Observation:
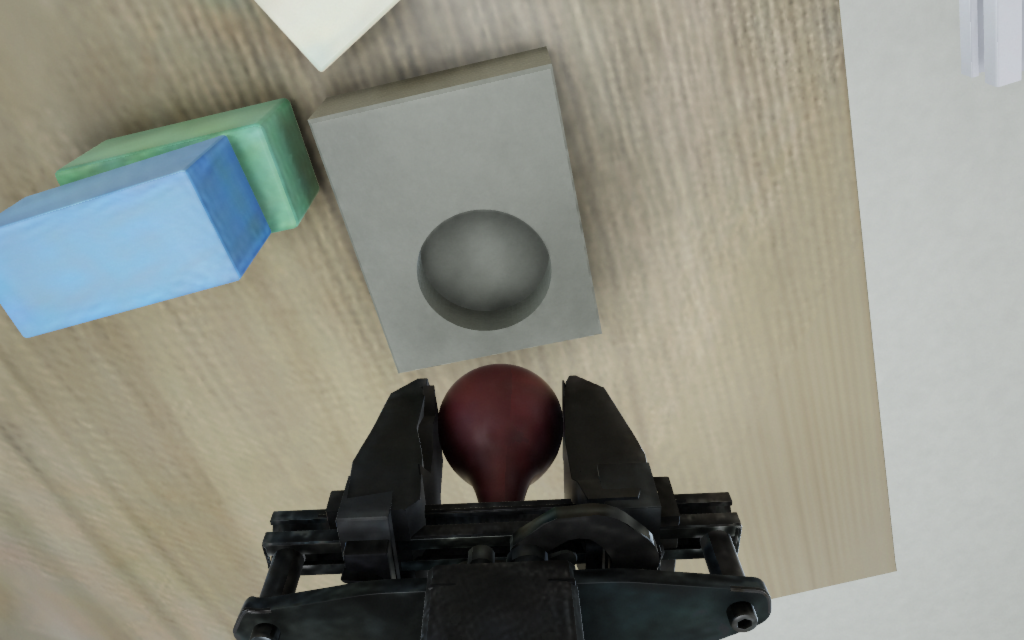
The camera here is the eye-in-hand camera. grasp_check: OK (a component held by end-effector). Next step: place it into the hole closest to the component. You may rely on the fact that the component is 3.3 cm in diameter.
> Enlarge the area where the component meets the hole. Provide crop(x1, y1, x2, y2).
crop(330, 100, 830, 600)
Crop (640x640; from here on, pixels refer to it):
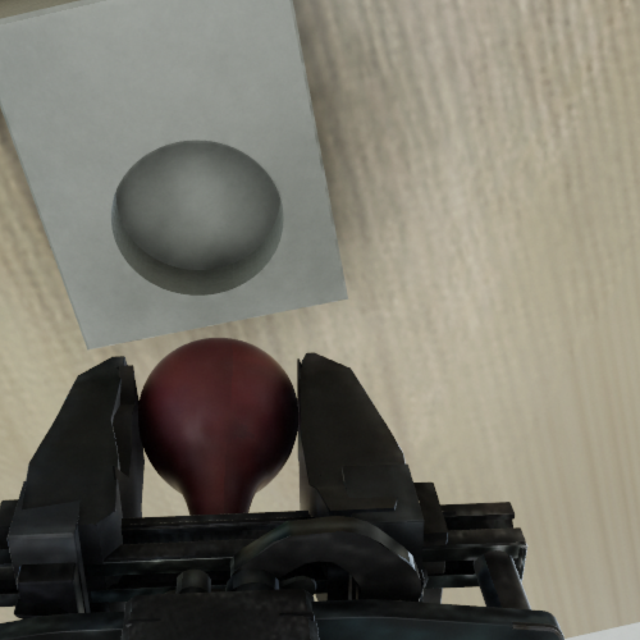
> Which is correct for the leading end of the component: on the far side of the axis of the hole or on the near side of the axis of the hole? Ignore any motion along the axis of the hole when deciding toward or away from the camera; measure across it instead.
Far side
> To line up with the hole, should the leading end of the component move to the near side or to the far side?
Near side
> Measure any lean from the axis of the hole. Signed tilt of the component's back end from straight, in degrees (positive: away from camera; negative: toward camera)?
+6.6°
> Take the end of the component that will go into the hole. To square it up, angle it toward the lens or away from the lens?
Away from the lens
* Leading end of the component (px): (218, 387)
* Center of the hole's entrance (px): (197, 221)
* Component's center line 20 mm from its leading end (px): (218, 456)
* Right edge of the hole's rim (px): (283, 222)
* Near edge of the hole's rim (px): (198, 140)
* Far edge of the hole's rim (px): (196, 295)
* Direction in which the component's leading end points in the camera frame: [-0.02, -0.59, 0.81]
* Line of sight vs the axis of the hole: 26.2 degrees
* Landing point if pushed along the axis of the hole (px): (217, 318)
